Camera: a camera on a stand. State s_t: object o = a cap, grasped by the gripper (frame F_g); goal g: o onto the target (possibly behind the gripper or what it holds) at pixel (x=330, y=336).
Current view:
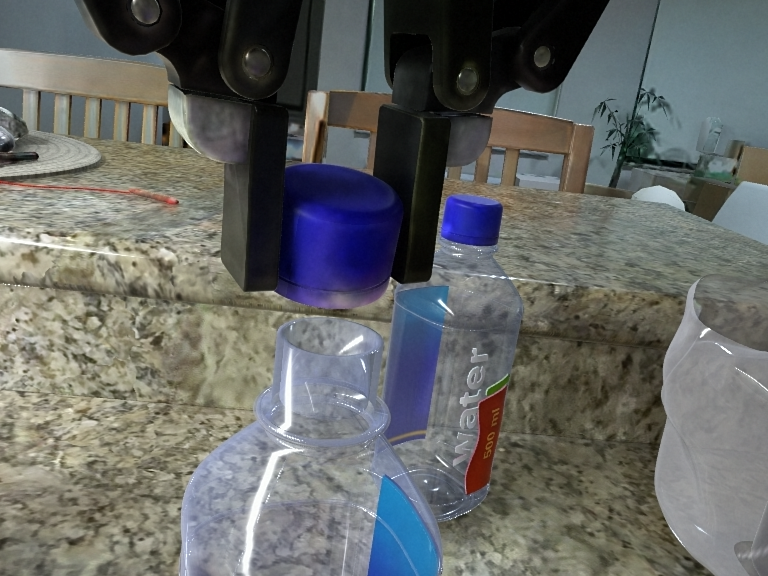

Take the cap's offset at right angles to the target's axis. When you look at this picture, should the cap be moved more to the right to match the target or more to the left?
right
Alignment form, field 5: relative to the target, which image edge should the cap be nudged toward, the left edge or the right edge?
Right edge
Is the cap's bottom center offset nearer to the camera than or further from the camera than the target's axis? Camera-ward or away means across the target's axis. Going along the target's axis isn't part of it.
Further
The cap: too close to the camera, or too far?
Too far
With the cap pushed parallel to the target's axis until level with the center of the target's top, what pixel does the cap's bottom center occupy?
(316, 332)
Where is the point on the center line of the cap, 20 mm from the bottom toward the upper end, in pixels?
(336, 192)
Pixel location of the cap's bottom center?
(322, 272)
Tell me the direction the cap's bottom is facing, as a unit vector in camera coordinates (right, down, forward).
[-0.20, 0.84, 0.50]
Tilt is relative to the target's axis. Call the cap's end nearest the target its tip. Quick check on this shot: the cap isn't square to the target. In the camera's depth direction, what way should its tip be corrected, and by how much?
Toward the camera, 13.1°
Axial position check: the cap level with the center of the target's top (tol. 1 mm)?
No
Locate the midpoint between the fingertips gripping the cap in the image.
(327, 274)
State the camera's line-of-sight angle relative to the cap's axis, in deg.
60.2 degrees
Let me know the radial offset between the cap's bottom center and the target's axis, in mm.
3.7 mm
